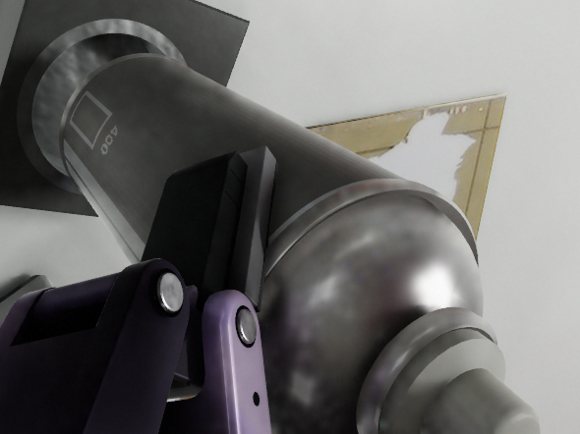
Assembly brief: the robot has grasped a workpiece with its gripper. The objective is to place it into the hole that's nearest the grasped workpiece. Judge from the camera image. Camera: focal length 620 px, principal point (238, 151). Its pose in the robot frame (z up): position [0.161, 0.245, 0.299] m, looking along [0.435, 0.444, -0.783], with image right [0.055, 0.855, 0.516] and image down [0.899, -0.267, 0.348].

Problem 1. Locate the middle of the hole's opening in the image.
(112, 111)

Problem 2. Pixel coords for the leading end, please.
(142, 134)

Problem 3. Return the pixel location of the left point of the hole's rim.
(32, 126)

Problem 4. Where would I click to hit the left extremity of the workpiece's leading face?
(59, 149)

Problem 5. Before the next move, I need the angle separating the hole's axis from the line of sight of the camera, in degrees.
27 degrees

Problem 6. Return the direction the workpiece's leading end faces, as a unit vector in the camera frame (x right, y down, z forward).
[-0.46, -0.31, 0.83]

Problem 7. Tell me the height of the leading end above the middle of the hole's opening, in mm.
33.5 mm

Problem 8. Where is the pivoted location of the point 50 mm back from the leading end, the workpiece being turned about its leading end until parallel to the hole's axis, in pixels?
(200, 182)

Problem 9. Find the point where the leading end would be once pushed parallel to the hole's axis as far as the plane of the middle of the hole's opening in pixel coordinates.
(112, 109)

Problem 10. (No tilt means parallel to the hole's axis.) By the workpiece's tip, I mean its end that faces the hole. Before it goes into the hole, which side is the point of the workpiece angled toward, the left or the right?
It's angled toward the right.

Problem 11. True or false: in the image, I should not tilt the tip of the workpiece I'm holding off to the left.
False

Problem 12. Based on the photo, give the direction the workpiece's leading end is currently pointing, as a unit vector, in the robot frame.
[0.05, 0.06, -1.00]

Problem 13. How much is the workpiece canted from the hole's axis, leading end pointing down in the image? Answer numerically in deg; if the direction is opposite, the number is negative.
3

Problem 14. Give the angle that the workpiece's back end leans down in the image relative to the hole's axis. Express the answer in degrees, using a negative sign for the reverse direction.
-3

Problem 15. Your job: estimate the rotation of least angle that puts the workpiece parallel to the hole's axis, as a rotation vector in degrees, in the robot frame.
[-3, 3, 0]

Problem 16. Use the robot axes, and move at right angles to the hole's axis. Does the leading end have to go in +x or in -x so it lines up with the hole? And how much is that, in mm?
+x, 0.8 mm

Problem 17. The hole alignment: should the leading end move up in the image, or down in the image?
Down

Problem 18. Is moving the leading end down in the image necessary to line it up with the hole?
Yes
